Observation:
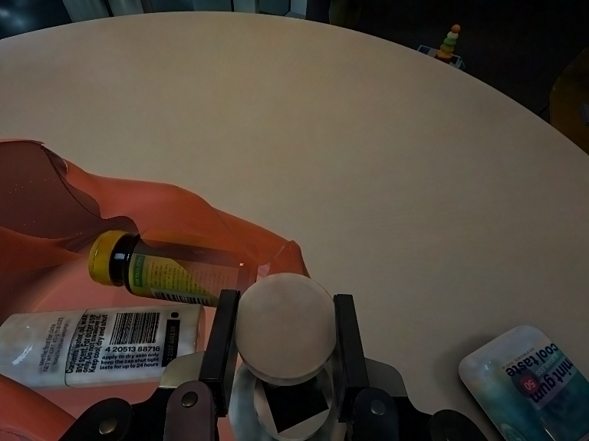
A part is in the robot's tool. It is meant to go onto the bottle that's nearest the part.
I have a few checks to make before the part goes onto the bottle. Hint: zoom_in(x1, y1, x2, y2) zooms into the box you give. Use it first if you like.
zoom_in(150, 171, 420, 441)
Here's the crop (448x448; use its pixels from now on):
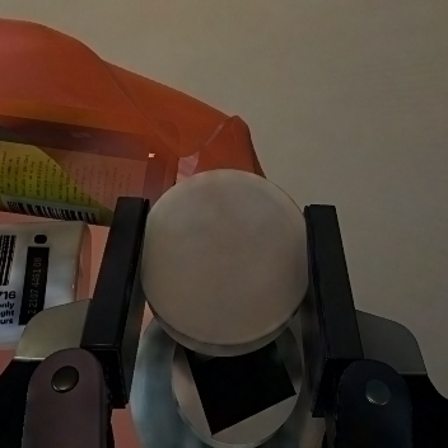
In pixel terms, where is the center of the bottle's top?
(237, 366)
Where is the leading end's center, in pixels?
(224, 265)
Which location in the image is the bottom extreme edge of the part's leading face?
(223, 356)
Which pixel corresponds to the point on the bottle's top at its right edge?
(302, 366)
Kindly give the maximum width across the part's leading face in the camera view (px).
166 px
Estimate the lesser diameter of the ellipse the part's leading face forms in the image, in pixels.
163 px
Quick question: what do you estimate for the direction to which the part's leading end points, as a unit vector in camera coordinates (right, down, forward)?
[-0.04, 0.59, 0.81]
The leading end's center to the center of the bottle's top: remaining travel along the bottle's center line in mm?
Unclear when looking along the axis: roughly 5 to 21 mm. A side view would help.
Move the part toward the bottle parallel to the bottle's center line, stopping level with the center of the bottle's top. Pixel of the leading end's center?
(223, 279)
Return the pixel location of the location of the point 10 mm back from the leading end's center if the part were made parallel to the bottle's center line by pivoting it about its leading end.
(226, 252)
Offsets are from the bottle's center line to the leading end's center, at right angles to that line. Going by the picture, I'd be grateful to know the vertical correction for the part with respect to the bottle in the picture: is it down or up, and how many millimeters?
Down, 20 mm
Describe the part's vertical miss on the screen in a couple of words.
Too far up
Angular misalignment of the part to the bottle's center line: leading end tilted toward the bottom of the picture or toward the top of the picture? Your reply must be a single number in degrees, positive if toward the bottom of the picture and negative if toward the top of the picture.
1
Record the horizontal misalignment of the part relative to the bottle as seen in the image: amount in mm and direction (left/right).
4 mm left
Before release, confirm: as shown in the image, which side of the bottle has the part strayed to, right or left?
Left
